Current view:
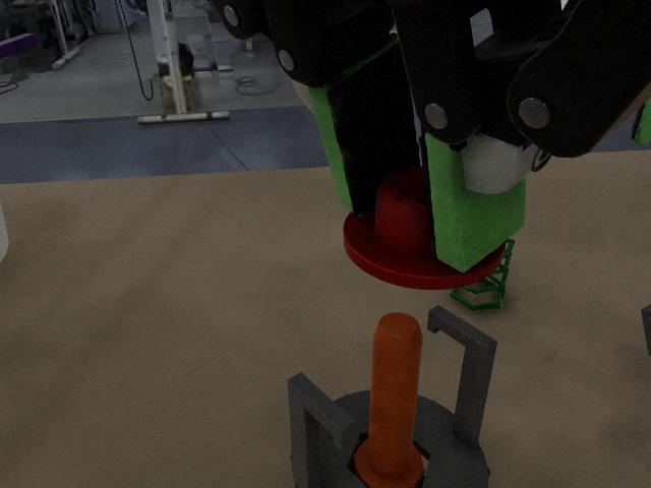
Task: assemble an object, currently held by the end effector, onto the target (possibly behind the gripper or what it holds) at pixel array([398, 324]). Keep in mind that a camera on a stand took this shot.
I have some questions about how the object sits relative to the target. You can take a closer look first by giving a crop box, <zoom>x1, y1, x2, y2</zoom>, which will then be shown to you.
<zoom>280, 140, 510, 370</zoom>
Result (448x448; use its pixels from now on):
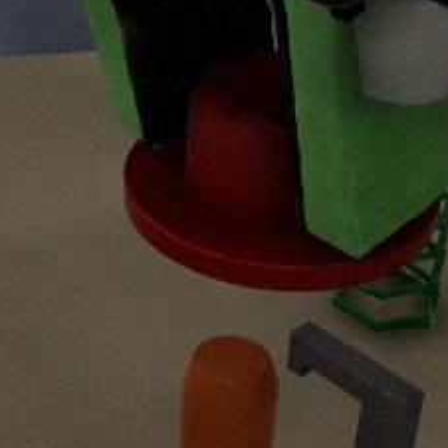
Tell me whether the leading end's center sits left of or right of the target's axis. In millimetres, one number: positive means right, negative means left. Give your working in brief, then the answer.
Leading end at (277, 197), target at (231, 358)
Gap along the axis ≈ 26.6 mm
Pushed straight on, it lands at (263, 356)
Its miss has a component of 31.6 px right
Scale that way ≈ 7.11 px/mm
Offset = 31.6 / 7.11 = 4.4 mm
=> 4.4
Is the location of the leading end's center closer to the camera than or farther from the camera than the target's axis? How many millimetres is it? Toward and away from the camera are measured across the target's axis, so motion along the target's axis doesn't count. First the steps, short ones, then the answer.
Leading end at (277, 197), target at (231, 358)
Gap along the axis ≈ 26.6 mm
Pushed straight on, it lands at (263, 356)
Its miss has a component of 5.2 px farther from the camera
Scale that way ≈ 4.51 px/mm
Offset = 5.2 / 4.51 = 1.2 mm
=> 1.2 mm farther
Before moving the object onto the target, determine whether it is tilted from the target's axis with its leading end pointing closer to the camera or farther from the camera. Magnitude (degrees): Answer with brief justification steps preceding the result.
Leading end at (277, 197)
10 mm back along its center line: (283, 131)
If it were straight, that would be at (283, 129)
The difference has a component of 1.5 px closer to the camera
At about 3.76 px/mm, that's 1.5 / 3.76 = 0.4 mm
Its top leans asin(0.4 / 10) = 2° that way, so its leading end points farther from the camera
=> 2° farther
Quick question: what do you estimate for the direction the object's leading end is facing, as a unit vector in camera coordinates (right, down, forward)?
[0.02, 0.83, 0.56]
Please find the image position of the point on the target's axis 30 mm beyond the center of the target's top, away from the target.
(244, 177)
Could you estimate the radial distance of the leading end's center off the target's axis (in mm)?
4.6
